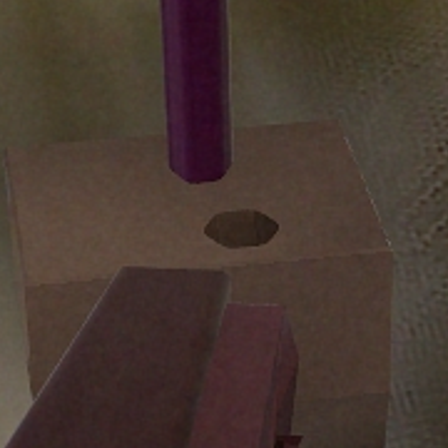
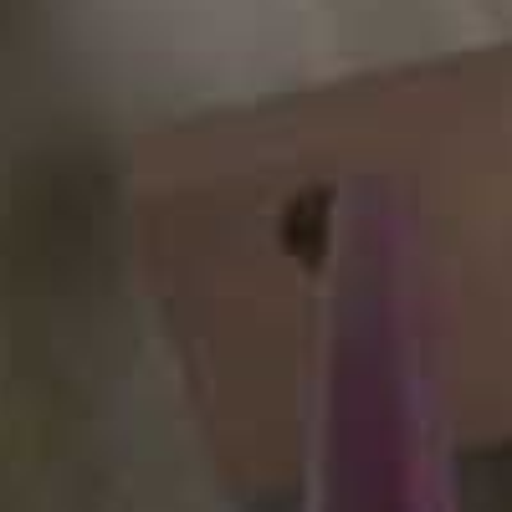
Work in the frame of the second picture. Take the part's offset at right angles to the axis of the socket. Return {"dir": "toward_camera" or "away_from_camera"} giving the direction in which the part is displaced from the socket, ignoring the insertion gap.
{"dir": "toward_camera"}
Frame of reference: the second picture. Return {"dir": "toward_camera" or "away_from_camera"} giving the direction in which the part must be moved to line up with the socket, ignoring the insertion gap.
{"dir": "away_from_camera"}
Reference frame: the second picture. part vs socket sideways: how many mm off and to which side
4 mm, right
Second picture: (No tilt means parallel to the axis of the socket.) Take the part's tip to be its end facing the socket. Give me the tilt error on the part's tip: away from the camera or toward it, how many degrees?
Away from the camera, 9°
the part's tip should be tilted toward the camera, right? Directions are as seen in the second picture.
yes
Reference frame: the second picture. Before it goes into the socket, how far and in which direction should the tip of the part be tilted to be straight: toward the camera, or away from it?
9° toward the camera
